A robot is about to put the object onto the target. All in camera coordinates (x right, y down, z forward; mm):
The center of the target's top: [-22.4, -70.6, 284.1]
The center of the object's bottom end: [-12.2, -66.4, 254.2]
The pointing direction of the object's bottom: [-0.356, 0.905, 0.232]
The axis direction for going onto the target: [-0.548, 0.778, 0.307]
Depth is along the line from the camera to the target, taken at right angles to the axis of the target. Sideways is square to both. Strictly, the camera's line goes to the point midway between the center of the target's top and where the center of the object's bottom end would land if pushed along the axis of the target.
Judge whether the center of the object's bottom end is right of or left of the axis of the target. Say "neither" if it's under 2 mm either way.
Right

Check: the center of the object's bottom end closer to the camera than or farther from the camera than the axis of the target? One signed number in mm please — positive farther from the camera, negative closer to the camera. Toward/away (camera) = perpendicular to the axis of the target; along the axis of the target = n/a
-29

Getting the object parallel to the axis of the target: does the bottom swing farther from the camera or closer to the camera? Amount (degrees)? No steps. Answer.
Farther, 7°

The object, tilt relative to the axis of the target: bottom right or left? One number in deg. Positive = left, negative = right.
-12
